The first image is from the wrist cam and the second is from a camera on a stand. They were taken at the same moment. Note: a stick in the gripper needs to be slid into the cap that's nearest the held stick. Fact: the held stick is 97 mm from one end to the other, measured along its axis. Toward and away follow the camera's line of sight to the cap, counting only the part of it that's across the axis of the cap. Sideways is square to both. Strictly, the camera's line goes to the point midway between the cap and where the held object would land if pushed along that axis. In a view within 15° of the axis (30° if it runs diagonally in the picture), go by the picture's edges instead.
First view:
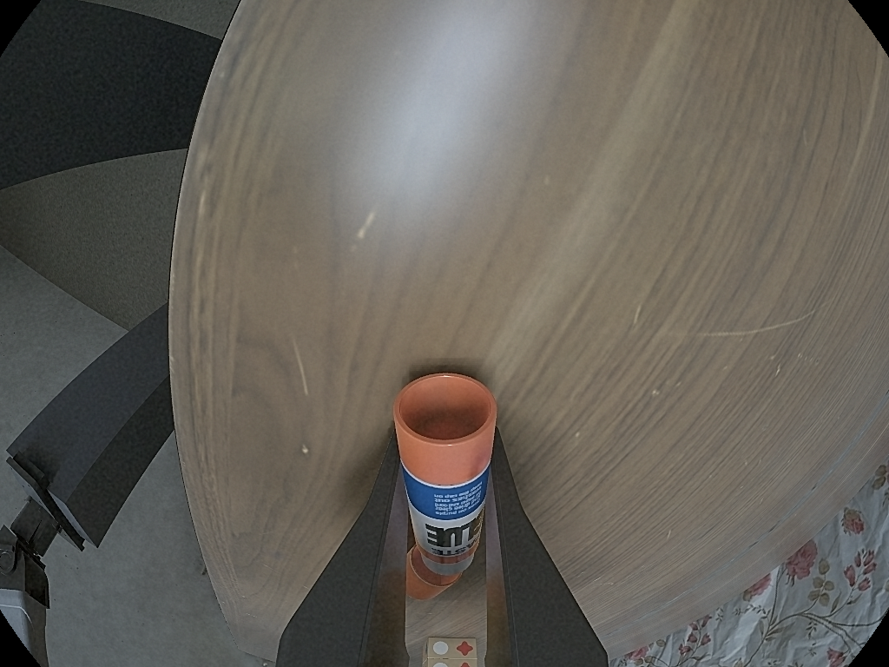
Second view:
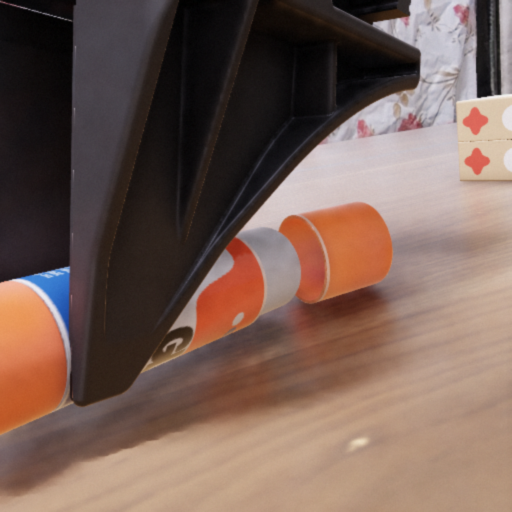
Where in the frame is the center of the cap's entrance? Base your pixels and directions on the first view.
[437, 560]
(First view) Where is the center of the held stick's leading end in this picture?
[447, 552]
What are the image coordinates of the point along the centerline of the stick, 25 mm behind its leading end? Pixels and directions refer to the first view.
[447, 529]
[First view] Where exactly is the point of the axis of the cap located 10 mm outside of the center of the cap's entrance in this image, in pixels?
[446, 552]
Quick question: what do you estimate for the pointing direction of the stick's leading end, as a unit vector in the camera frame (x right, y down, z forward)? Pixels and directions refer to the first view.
[0.01, 0.84, 0.54]
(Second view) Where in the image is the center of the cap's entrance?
[300, 259]
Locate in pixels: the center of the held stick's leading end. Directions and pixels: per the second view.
[266, 267]
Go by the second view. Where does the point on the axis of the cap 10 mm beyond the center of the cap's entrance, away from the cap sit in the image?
[271, 267]
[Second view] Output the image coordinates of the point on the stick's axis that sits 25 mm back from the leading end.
[210, 286]
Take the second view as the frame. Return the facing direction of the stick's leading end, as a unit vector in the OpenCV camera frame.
[0.60, -0.18, 0.78]
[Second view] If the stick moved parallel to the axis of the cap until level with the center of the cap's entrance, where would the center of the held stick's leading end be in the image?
[300, 258]
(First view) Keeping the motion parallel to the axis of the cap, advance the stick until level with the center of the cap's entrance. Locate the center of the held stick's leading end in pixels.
[437, 561]
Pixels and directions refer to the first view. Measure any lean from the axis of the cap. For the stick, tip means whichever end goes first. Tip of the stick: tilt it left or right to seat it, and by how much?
Left by 16°
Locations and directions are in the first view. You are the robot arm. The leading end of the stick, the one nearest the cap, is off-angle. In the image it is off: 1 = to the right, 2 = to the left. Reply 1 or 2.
1
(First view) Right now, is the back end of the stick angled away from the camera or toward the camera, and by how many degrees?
Toward the camera, 19 degrees
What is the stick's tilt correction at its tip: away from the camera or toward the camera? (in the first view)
The tip needs 19° toward the camera.
